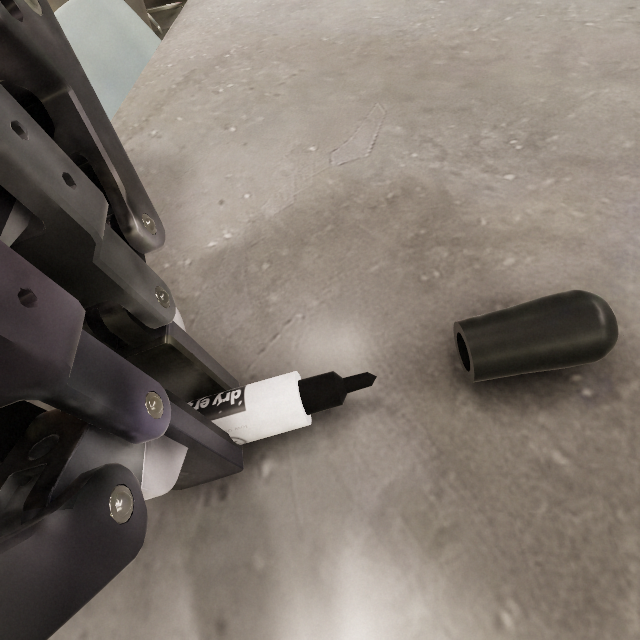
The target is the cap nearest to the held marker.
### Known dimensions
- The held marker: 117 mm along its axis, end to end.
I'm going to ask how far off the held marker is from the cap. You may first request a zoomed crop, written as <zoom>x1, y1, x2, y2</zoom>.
<zoom>220, 220, 500, 500</zoom>
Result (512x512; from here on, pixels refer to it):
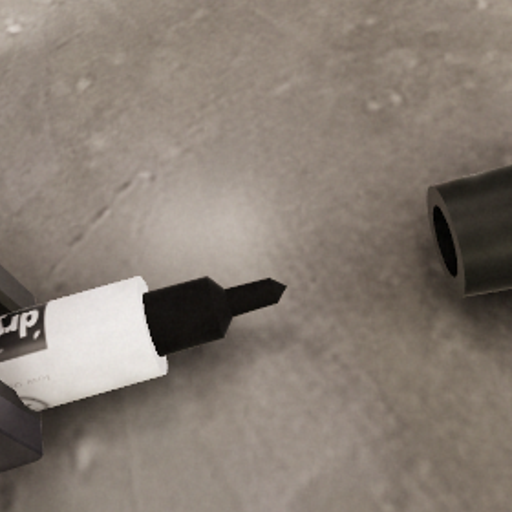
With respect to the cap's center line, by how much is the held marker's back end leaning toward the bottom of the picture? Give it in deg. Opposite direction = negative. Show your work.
Leading end at (286, 286)
30 mm back along its center line: (95, 340)
If it were straight, that would be at (95, 328)
The difference has a component of 12.0 px toward the bottom of the picture
At about 6.65 px/mm, that's 12.0 / 6.65 = 1.8 mm
Its back end leans asin(1.8 / 30) = 3° that way, so its leading end points toward the top of the picture
Answer: 3
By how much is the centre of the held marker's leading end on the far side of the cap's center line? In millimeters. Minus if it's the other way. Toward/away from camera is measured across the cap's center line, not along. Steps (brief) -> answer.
Leading end at (286, 286), cap at (444, 241)
Gap along the axis ≈ 23.4 mm
Pushed straight in, it lands at (445, 251)
Its miss has a component of 2.5 px to the far side
Scale that way ≈ 1.43 px/mm
Offset = 2.5 / 1.43 = 1.7 mm
Answer: 1.7
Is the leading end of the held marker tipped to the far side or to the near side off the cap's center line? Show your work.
If it were straight, the held marker would be seen about 91° from end-on
It's seen about 88° from end-on
Its back end leans 91 - 88 = 3° to the near side, so its leading end points to the far side
Answer: far side
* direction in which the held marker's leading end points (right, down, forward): [0.96, -0.28, -0.06]
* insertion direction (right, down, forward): [0.97, -0.23, -0.12]
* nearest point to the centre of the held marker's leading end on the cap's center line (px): (284, 276)
